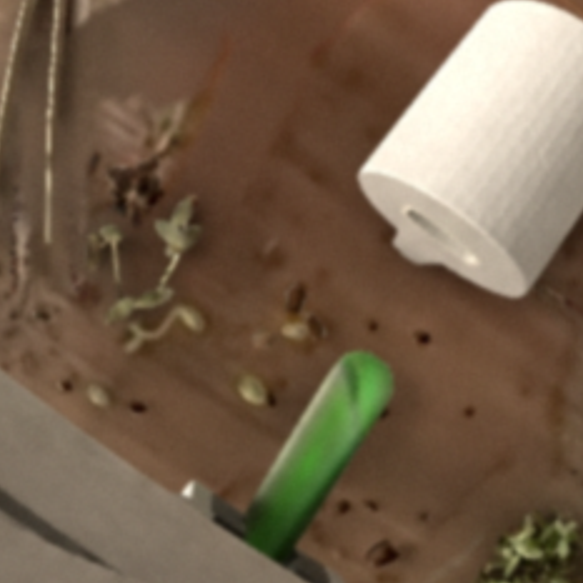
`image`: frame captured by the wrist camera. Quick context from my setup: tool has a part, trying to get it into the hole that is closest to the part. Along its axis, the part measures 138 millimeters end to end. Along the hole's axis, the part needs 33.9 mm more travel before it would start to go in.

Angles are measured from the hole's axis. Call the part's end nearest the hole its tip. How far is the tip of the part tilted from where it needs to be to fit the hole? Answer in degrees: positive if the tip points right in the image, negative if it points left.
-3°
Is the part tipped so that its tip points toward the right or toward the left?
Its tip points toward the left.
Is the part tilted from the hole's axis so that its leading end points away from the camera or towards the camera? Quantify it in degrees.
away, 9°
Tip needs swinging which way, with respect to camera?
Toward the camera.
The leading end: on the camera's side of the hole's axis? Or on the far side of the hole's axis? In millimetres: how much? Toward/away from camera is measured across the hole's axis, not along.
Hard to tell from this view: somewhere between 10.0 mm to the camera's side and 1.0 mm to the far side. I'd look again from closer, or from another side.
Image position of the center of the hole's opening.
(440, 236)
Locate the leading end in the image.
(377, 359)
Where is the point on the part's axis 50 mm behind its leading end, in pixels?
(261, 536)
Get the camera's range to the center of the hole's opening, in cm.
17.4 cm
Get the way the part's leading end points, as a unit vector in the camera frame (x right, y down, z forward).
[0.54, -0.83, 0.15]
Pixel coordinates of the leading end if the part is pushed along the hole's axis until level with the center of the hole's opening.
(458, 246)
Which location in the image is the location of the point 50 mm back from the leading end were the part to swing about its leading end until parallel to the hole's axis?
(255, 525)
